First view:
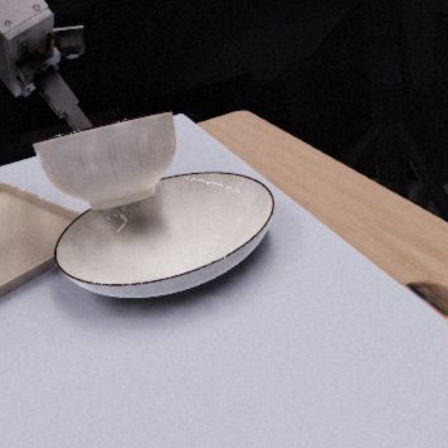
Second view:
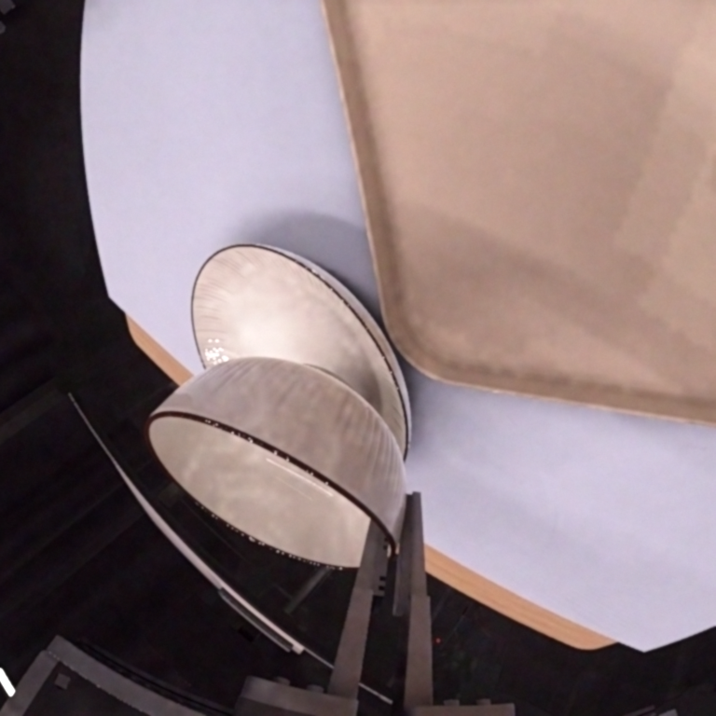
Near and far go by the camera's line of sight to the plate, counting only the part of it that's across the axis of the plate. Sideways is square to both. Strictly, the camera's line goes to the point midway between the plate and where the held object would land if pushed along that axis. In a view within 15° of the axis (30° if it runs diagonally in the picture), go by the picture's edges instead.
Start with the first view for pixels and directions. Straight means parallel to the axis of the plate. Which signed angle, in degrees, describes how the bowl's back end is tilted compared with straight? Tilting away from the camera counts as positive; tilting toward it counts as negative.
+16°
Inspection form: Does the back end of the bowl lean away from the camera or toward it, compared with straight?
The back end leans 16° away from the camera.
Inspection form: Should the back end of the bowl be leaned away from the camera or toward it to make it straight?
The back end should be leaned 16° toward the camera.
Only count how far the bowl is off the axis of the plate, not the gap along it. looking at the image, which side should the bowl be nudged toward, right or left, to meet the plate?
right
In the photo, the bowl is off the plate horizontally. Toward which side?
The left side
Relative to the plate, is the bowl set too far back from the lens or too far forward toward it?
Too far back from the lens, 35.6 mm.
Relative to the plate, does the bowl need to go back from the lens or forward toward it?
Forward toward the lens, 35.6 mm.
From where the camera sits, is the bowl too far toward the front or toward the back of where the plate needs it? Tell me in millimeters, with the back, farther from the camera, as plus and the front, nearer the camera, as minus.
+35.6 mm
